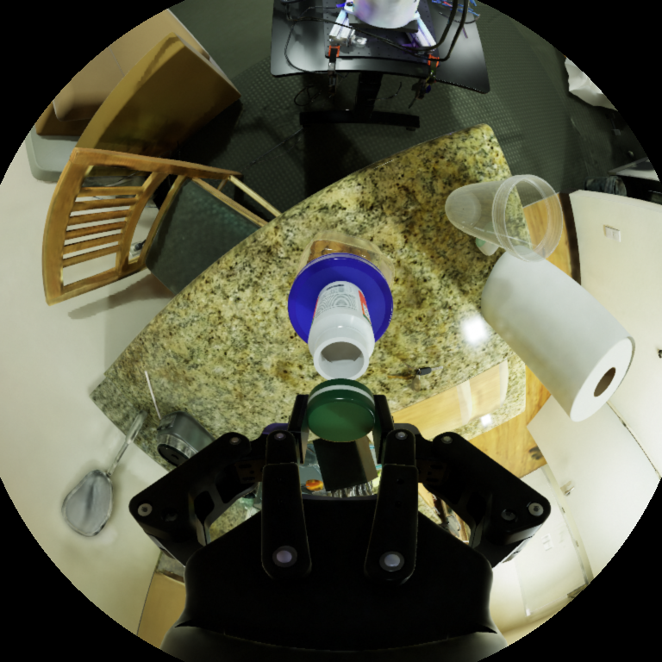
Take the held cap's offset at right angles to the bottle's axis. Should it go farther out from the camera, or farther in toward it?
Farther in toward the camera, 5.2 mm.
